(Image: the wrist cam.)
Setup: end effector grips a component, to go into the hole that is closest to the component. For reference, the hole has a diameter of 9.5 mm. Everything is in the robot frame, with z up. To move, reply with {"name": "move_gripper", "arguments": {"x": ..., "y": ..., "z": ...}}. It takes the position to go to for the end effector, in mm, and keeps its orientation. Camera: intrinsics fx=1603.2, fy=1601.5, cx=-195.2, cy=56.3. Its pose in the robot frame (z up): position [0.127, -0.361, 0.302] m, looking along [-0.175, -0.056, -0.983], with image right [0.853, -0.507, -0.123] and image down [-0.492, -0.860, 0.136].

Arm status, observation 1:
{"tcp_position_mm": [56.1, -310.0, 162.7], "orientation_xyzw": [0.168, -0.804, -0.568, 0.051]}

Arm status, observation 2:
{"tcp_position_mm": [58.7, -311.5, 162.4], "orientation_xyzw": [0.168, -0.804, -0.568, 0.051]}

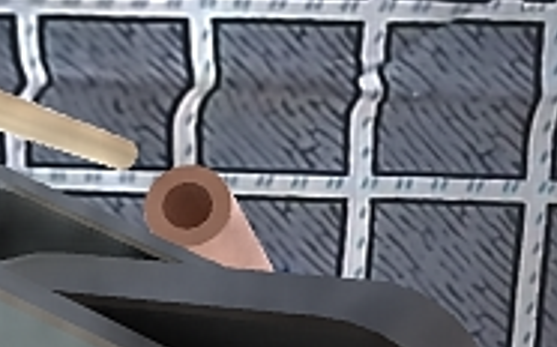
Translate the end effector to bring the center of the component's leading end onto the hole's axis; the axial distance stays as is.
{"name": "move_gripper", "arguments": {"x": 63.7, "y": -316.8, "z": 166.5}}

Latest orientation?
[0.168, -0.804, -0.568, 0.051]
